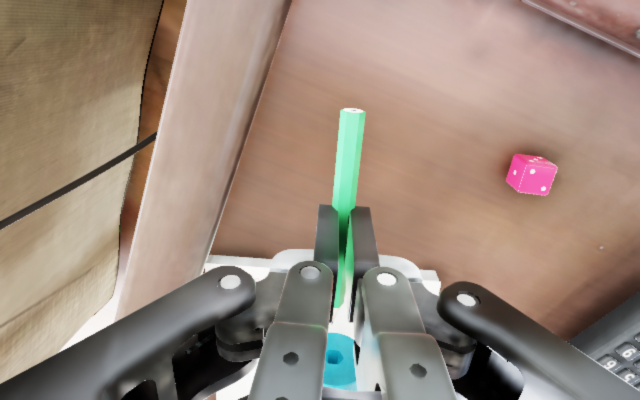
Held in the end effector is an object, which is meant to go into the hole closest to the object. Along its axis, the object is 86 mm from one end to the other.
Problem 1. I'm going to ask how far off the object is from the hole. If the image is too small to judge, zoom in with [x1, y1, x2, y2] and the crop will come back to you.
[260, 290, 370, 400]
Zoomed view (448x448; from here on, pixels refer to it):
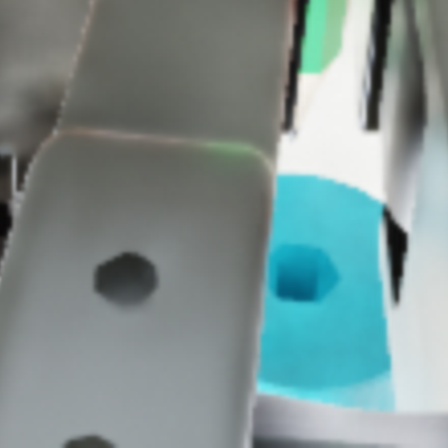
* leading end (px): (290, 142)
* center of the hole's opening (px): (299, 272)
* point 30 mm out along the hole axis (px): (326, 51)
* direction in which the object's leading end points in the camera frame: [-0.07, 0.91, 0.40]
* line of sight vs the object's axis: 48.9°
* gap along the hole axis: 23.2 mm
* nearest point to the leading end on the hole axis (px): (319, 104)
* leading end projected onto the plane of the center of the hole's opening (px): (271, 313)
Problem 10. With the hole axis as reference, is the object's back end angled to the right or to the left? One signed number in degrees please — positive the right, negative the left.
-0.4
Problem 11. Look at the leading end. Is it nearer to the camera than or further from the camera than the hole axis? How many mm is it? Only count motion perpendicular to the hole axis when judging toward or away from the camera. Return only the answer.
nearer, 6.0 mm
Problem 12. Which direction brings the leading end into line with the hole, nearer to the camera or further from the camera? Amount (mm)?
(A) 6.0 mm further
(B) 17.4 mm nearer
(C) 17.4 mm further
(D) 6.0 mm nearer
A
